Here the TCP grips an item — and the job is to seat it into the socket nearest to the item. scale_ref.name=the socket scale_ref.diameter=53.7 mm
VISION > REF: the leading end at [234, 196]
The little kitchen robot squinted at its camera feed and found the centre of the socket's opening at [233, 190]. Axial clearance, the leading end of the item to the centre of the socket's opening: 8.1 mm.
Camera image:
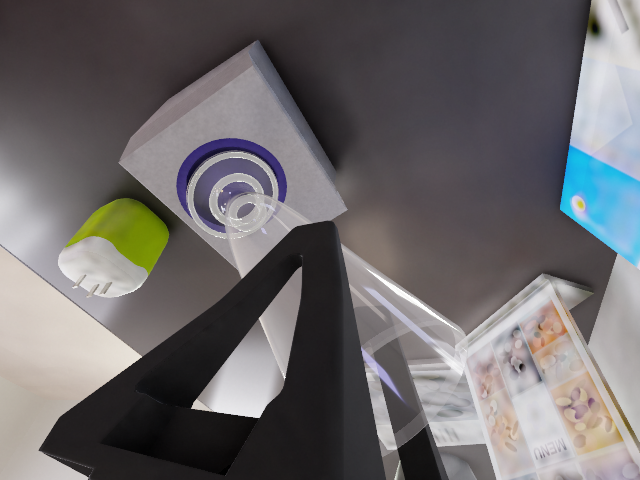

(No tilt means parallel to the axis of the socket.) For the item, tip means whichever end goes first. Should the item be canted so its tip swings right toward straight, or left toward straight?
Right

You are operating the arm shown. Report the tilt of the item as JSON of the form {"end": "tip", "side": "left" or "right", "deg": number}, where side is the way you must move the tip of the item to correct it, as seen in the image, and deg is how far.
{"end": "tip", "side": "right", "deg": 14}
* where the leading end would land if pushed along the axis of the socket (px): [233, 189]
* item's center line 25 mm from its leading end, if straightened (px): [236, 220]
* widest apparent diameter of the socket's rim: 93 px
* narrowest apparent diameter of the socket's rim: 80 px
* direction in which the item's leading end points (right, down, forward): [-0.46, -0.44, 0.77]
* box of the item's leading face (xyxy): [186, 150, 277, 237]

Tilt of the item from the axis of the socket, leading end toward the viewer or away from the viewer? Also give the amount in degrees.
8 degrees away

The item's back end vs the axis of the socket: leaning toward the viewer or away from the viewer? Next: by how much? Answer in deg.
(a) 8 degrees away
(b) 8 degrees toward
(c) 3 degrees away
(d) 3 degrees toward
b
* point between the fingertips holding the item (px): [347, 271]
